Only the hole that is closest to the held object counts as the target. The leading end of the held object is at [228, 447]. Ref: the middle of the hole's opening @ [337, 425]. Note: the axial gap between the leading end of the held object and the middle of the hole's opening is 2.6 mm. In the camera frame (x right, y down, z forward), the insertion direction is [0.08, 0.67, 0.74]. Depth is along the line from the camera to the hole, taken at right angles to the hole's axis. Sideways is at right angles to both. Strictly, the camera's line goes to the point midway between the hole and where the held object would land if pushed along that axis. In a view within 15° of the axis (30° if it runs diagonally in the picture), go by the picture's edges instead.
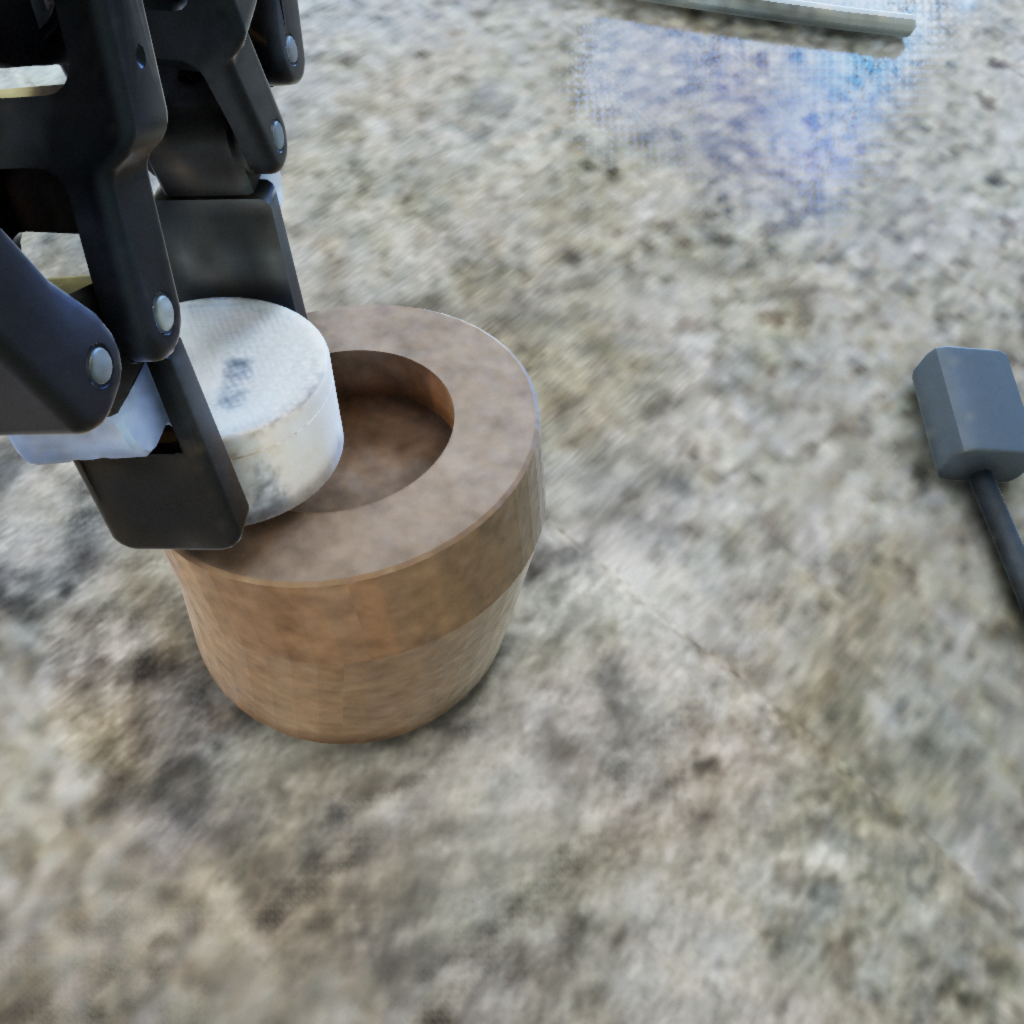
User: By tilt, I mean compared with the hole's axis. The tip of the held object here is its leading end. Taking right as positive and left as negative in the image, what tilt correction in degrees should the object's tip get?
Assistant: 6°
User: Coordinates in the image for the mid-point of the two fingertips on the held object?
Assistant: [224, 445]
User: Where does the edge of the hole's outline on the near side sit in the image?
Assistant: [368, 504]
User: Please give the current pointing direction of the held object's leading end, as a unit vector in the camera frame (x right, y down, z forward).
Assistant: [-0.03, 0.69, 0.72]
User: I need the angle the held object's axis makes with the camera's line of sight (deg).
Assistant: 49°
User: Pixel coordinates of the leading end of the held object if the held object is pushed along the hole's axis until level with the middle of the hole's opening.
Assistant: [232, 457]
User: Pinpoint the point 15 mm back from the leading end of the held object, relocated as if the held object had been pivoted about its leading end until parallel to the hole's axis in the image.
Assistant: [203, 383]
